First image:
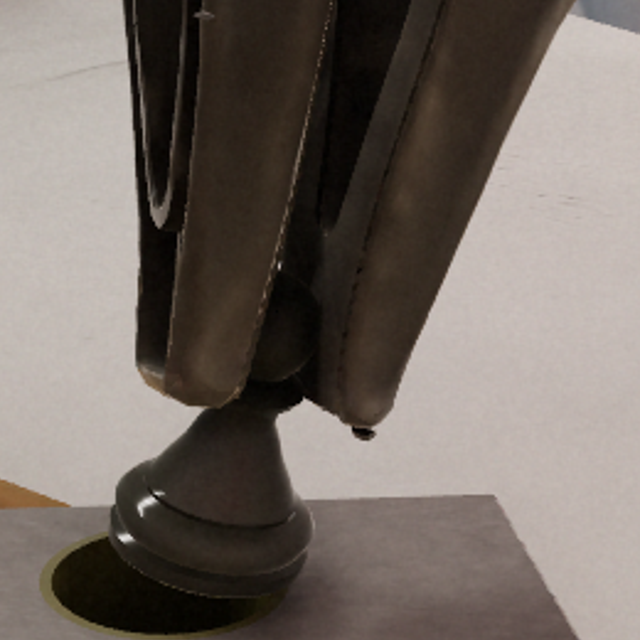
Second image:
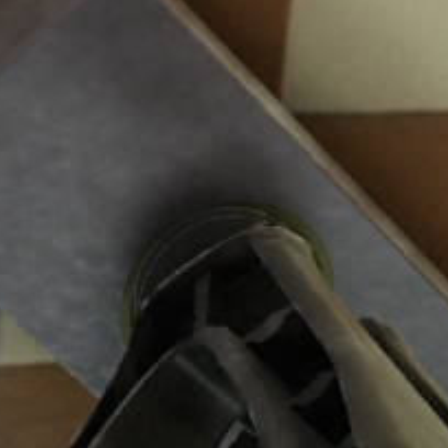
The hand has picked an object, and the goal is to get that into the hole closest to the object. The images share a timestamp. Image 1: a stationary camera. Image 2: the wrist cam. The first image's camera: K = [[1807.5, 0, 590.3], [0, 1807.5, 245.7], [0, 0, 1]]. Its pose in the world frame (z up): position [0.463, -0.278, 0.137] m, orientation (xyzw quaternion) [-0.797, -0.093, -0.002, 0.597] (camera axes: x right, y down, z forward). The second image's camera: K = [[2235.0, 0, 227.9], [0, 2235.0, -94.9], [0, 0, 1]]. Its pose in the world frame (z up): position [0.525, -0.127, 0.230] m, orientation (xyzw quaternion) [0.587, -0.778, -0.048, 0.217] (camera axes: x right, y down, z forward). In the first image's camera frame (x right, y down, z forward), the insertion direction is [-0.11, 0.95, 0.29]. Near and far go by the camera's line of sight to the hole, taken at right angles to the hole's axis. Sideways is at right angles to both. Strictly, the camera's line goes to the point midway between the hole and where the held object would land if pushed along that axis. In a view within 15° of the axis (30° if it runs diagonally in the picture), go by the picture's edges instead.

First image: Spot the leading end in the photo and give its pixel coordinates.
[205, 548]

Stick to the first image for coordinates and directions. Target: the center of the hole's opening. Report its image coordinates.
[166, 579]

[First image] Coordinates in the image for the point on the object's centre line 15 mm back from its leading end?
[251, 379]

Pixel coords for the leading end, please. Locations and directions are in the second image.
[223, 293]

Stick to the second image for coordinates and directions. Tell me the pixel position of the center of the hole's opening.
[228, 302]

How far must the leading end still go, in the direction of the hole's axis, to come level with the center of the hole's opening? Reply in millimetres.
3 mm

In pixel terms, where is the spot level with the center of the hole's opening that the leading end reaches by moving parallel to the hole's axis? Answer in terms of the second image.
[213, 277]

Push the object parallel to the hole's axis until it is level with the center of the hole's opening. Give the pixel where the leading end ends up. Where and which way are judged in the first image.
[203, 581]

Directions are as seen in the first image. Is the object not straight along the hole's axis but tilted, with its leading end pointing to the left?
yes

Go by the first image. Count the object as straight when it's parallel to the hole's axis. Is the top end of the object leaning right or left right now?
Right

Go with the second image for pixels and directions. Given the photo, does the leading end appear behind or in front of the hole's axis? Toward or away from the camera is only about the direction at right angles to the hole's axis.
in front

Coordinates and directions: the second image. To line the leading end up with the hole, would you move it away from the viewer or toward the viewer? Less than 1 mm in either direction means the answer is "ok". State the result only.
away
